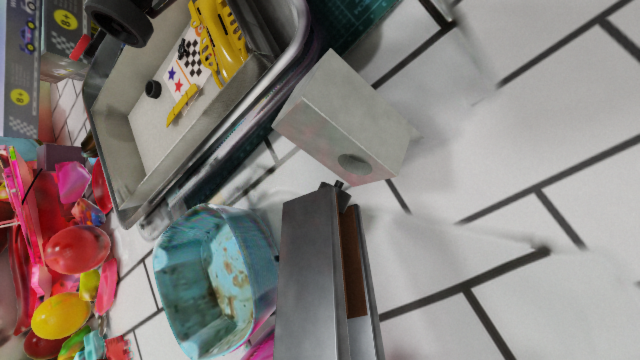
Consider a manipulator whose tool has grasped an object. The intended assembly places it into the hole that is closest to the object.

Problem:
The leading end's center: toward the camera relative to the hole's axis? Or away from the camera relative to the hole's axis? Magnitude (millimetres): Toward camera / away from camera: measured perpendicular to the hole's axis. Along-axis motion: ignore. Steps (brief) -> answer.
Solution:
Leading end at [340, 181], hole at [354, 165]
Gap along the axis ≈ 10.1 mm
Pushed straight in, it lands at [347, 164]
Its miss has a component of 2.3 px away from the camera
Scale that way ≈ 1.03 px/mm
Offset = 2.3 / 1.03 = 2.2 mm
=> 2.2 mm away
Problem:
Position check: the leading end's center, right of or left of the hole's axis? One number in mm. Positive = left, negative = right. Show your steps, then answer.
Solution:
Leading end at [340, 181], hole at [354, 165]
Gap along the axis ≈ 10.1 mm
Pushed straight in, it lands at [347, 164]
Its miss has a component of 6.9 px left
Scale that way ≈ 2.06 px/mm
Offset = 6.9 / 2.06 = 3.3 mm
=> 3.3
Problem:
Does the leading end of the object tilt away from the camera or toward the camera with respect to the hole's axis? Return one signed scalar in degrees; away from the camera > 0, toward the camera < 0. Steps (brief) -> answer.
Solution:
If it were straight, the object would be seen about 64° from end-on
It's seen about 82° from end-on
Its back end leans 82 - 64 = 18° away from the camera, so its leading end points toward the camera
=> -18
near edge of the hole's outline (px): [358, 156]
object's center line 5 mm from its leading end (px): [335, 191]
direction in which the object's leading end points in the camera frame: [0.45, -0.89, 0.12]
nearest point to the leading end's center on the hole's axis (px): [347, 182]
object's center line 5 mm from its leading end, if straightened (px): [336, 190]
